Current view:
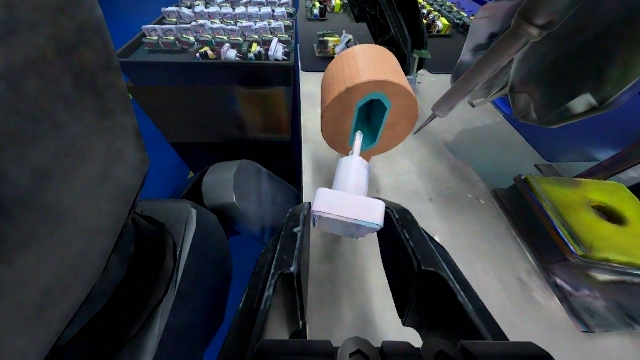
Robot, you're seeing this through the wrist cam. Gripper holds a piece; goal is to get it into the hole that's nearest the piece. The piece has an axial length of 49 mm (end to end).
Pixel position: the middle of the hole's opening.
[367, 126]

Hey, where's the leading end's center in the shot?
[355, 142]

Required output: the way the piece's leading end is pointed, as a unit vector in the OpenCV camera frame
[0.22, -0.90, 0.37]

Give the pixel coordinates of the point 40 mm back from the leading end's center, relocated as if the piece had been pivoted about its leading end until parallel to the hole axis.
[365, 206]

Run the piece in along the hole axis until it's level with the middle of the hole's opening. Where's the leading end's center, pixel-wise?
[353, 124]

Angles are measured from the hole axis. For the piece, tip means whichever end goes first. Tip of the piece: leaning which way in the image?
Right

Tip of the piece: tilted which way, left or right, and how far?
16° to the right

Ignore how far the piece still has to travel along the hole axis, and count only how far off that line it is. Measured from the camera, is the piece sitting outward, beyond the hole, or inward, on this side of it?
Inward

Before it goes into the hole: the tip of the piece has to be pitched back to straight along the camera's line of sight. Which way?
Away from the lens

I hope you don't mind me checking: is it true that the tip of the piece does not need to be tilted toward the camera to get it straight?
Yes

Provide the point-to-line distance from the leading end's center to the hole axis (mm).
9.1 mm
